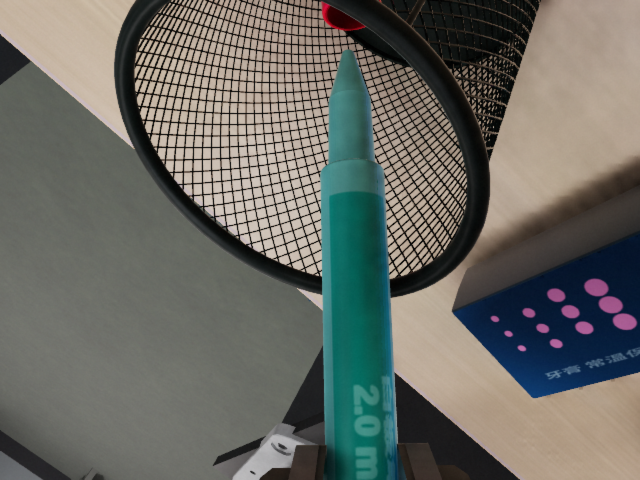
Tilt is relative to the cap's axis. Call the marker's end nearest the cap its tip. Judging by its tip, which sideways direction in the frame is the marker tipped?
Right

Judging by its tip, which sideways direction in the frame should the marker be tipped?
Left

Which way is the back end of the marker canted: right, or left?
It's canted left.

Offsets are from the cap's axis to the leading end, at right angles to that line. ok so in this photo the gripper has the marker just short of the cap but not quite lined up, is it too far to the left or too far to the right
too far to the left
